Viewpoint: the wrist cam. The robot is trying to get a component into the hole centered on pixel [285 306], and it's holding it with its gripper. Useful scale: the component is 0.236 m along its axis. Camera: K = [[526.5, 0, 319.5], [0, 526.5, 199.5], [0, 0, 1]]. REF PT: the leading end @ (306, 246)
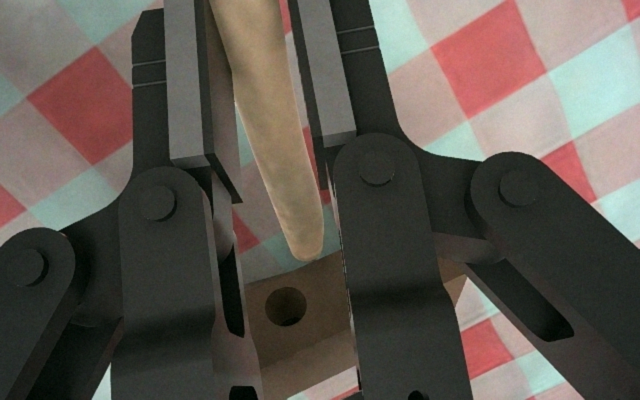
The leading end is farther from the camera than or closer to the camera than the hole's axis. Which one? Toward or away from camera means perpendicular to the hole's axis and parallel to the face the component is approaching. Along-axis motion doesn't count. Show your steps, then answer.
Leading end at (306, 246), hole at (285, 306)
Gap along the axis ≈ 10.9 mm
Pushed straight in, it lands at (309, 259)
Its miss has a component of 39.7 px farther from the camera
Scale that way ≈ 2.34 px/mm
Offset = 39.7 / 2.34 = 17.0 mm
Answer: Farther
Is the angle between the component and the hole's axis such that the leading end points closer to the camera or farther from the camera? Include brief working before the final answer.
If it were straight, the component would be seen about 28° from end-on
It's seen about 24° from end-on
Its rear end leans 28 - 24 = 4° closer to the camera, so its leading end points farther from the camera
Answer: Farther
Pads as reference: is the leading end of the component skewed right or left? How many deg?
1 degree left
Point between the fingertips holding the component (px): (254, 27)
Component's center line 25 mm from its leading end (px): (300, 217)
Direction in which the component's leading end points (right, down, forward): [0.06, 0.47, 0.88]
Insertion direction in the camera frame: [0.07, 0.54, 0.84]
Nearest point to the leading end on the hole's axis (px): (282, 295)
